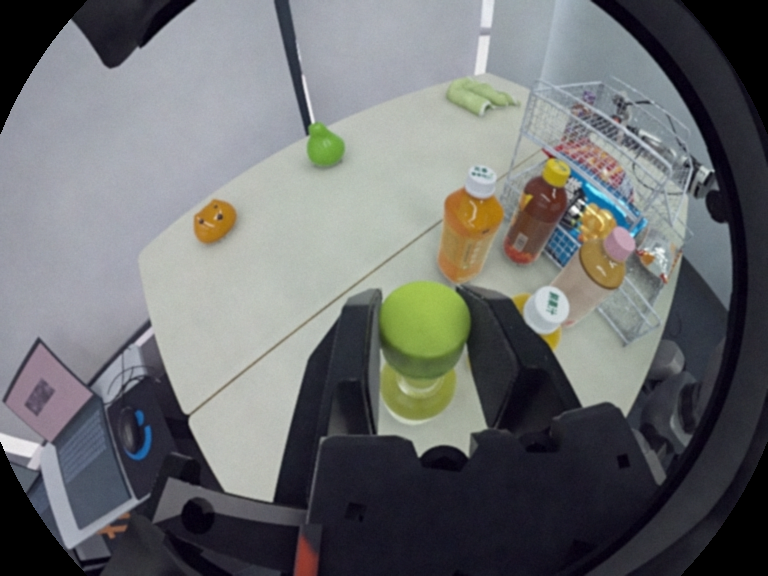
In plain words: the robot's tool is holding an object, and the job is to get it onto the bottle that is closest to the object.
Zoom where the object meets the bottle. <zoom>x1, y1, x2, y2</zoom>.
<zoom>270, 290, 460, 480</zoom>
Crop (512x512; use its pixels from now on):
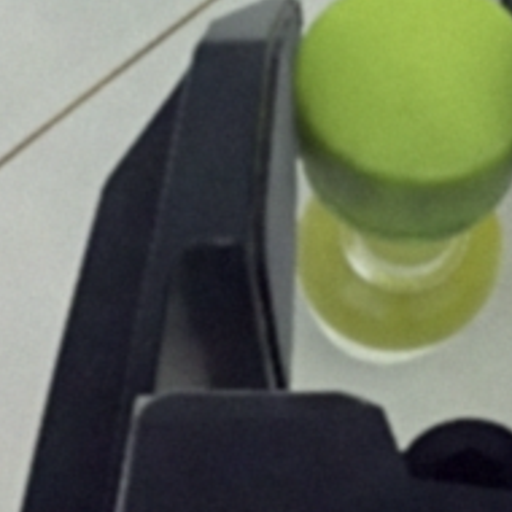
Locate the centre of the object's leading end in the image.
(409,142)
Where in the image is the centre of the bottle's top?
(409,213)
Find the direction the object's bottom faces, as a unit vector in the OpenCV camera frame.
[0.06, 0.63, 0.77]
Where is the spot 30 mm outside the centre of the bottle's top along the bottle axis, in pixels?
(418,179)
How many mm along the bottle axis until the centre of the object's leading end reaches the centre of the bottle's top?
Can't tell exactly from nearly end-on: probably 57 to 75 mm. A look from the side would help.
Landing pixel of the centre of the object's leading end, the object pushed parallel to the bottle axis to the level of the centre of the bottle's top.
(390,239)
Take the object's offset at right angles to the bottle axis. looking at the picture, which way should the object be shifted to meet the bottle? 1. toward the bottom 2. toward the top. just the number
2
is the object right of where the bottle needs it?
no
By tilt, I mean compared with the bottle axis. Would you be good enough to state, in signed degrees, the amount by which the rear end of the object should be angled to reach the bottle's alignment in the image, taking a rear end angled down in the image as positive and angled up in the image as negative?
+11°
